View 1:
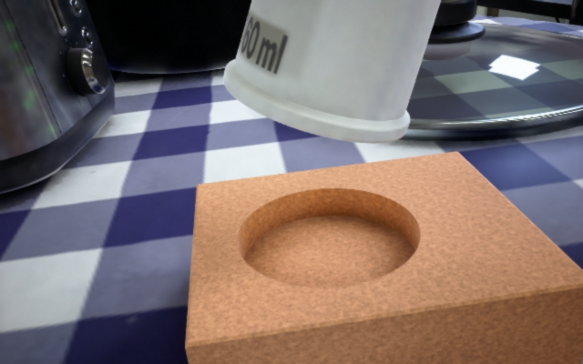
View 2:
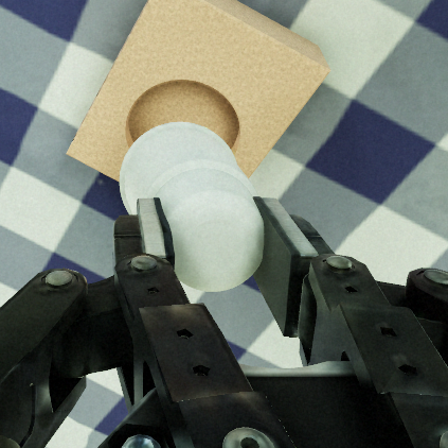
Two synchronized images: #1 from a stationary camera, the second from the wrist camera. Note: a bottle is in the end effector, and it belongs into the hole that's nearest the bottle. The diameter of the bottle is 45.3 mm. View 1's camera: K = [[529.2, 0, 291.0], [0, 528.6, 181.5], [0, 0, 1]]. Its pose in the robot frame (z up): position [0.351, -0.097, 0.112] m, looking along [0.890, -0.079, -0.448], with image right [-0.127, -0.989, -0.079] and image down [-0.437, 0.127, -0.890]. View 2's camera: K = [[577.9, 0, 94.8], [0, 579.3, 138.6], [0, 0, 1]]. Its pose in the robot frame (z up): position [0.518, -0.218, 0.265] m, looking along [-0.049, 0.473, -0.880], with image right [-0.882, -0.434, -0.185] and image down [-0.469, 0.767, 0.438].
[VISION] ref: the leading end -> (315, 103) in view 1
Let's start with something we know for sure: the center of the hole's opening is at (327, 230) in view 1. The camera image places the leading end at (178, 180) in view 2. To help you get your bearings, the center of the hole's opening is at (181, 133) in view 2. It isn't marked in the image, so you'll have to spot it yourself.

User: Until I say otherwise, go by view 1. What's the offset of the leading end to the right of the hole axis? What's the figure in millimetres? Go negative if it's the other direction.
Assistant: -1
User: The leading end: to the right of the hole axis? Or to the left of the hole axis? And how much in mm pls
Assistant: left, 1 mm
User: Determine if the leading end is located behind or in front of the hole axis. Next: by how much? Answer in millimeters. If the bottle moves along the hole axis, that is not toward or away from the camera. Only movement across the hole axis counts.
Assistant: in front, 2 mm
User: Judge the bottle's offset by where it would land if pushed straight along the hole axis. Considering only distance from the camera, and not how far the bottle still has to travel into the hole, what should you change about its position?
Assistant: Move it farther from the camera
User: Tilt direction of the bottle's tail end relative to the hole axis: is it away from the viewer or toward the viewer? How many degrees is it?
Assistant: away, 1 deg
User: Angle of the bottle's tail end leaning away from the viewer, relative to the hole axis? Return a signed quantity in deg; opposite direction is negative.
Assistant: +1
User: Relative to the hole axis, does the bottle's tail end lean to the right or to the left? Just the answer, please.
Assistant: right
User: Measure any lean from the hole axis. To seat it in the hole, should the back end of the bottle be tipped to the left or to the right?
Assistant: left
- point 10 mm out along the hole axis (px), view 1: (325, 198)
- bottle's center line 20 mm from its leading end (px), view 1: (339, 20)
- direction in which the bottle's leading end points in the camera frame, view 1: [-0.26, 0.87, 0.42]
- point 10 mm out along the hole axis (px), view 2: (180, 143)
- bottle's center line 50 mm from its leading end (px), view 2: (201, 220)
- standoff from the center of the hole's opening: 37 mm
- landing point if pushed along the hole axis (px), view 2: (183, 137)
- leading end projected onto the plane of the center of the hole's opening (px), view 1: (323, 234)
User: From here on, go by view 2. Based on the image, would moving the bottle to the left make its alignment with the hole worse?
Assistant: No
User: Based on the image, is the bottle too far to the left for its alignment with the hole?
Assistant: No
